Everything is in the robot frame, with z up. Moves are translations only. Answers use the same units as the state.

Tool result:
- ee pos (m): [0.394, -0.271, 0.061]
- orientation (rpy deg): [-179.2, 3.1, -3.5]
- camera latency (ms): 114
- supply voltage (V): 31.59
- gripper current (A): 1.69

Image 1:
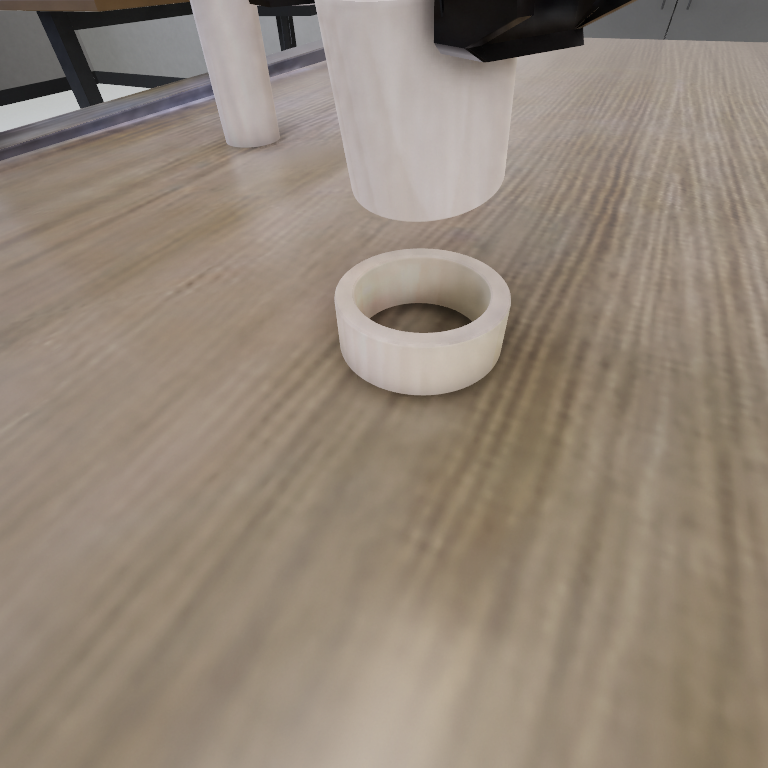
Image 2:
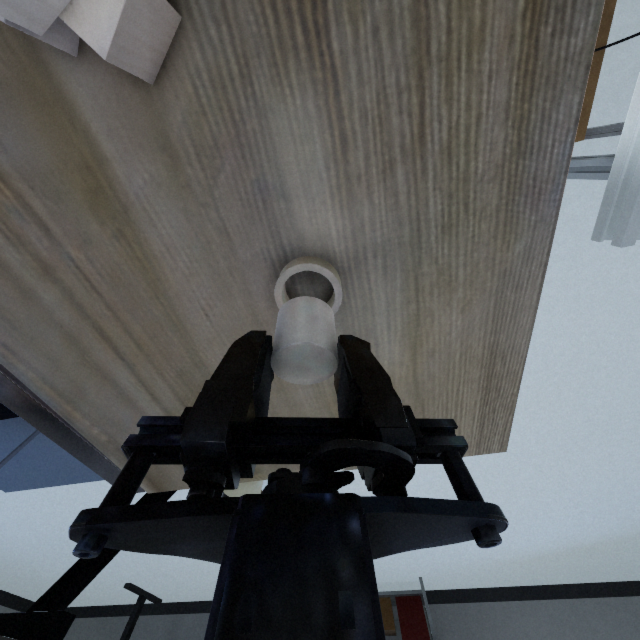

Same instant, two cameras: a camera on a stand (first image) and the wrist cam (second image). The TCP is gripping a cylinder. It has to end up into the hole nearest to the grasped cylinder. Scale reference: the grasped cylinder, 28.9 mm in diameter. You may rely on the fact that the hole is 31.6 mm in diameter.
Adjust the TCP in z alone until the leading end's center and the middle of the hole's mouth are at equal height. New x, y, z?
[0.394, -0.271, 0.036]

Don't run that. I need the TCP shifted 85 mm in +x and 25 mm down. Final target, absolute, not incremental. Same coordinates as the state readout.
[0.479, -0.271, 0.036]

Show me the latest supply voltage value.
31.59 V
